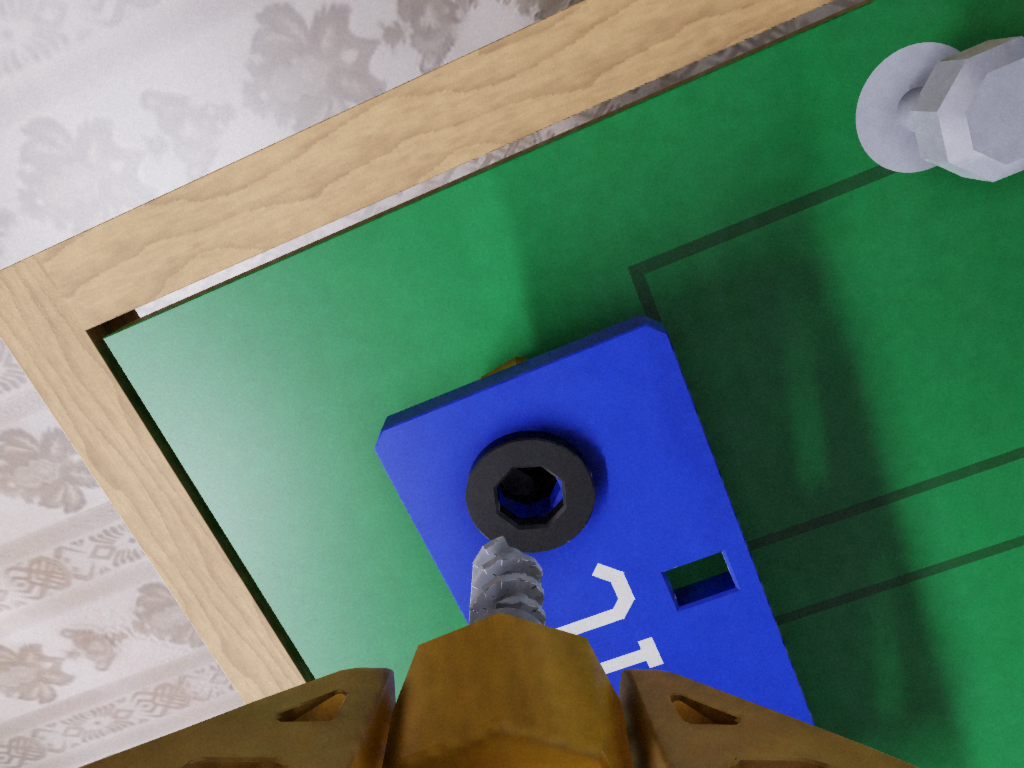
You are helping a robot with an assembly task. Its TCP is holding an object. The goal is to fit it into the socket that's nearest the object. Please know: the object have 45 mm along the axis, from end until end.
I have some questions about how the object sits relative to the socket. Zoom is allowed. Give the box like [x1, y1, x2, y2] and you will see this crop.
[210, 278, 700, 768]
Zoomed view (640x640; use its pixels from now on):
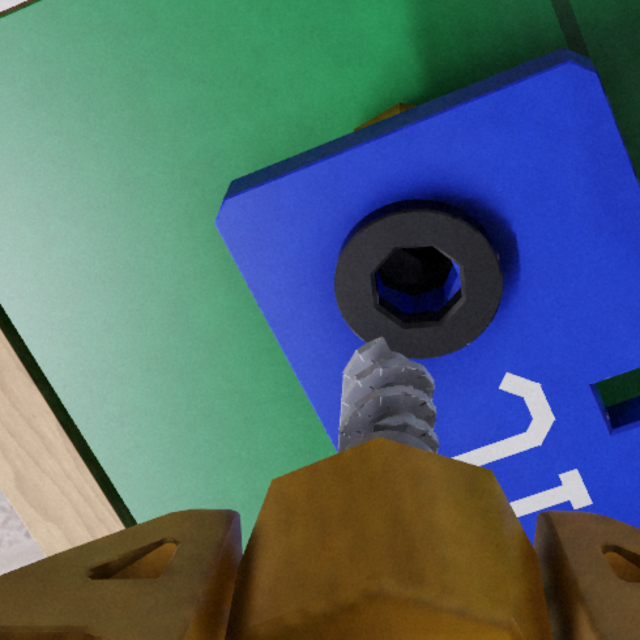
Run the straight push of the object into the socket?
Not yet. Move the object 4 mm right and 5 mm away from the camera. Then guide it straight in.
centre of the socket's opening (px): (418, 287)
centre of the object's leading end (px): (387, 372)
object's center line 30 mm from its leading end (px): (387, 571)
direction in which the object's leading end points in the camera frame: [0.00, -0.35, 0.94]
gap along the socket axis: 29 mm
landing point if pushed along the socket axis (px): (391, 255)
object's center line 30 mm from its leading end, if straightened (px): (381, 569)
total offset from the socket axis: 6 mm
